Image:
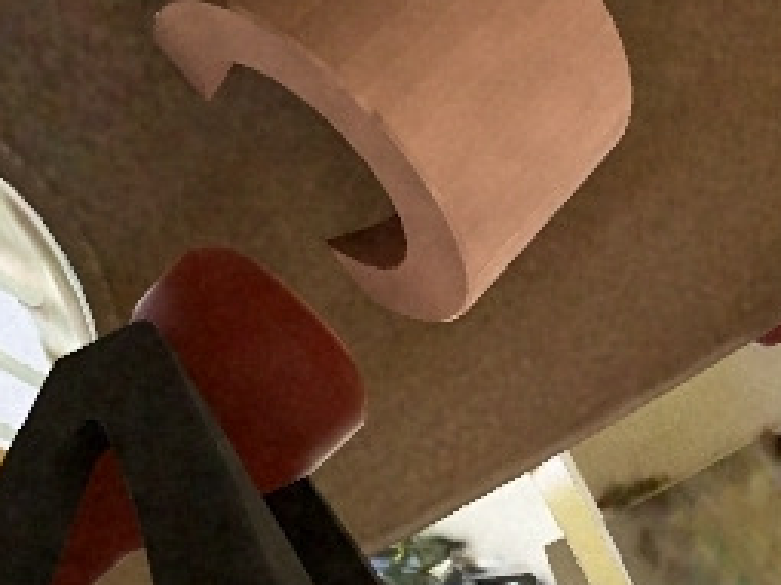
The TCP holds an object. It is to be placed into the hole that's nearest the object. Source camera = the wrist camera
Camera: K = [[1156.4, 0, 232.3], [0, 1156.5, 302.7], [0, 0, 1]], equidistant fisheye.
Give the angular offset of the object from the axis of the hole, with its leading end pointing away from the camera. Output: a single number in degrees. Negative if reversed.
-9
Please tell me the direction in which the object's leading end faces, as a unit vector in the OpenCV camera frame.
[0.70, -0.71, 0.06]
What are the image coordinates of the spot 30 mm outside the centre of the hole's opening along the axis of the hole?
[132, 333]
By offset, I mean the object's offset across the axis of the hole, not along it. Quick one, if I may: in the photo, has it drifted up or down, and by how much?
Down, 12.6 mm
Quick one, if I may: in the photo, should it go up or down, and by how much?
Up, 12.6 mm
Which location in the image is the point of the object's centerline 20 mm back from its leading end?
[192, 420]
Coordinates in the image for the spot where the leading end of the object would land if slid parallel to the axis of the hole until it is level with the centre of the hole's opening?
[361, 249]
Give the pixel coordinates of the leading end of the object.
[302, 309]
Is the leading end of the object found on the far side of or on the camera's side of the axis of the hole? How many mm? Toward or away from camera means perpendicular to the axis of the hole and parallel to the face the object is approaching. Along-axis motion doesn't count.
6.0 mm to the far side
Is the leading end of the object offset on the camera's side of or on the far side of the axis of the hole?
far side
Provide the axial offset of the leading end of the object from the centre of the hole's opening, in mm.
11.4
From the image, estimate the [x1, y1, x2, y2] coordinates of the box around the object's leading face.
[230, 236, 375, 380]
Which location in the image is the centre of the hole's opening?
[302, 168]
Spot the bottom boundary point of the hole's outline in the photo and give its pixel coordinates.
[399, 266]
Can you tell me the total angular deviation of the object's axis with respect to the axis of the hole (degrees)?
9
